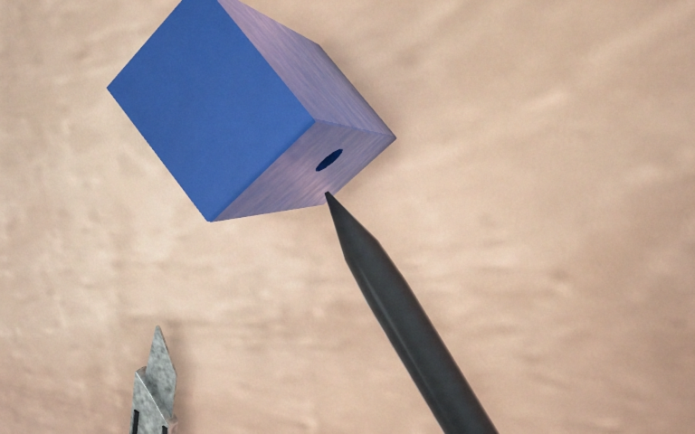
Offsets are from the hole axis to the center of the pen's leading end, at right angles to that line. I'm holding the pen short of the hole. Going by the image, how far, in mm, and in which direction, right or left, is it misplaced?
4.7 mm, left

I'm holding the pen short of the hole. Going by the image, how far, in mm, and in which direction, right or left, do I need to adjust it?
4.7 mm, right

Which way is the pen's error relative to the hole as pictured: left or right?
Left

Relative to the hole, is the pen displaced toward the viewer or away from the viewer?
Toward the viewer

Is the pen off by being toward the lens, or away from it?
Toward the lens, 3.8 mm.

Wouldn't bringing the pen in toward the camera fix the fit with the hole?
No

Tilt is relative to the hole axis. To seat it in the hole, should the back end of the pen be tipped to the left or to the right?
right

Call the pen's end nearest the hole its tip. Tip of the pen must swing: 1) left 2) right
1

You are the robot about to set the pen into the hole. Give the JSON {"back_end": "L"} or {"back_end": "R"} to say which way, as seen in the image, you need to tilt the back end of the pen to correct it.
{"back_end": "R"}
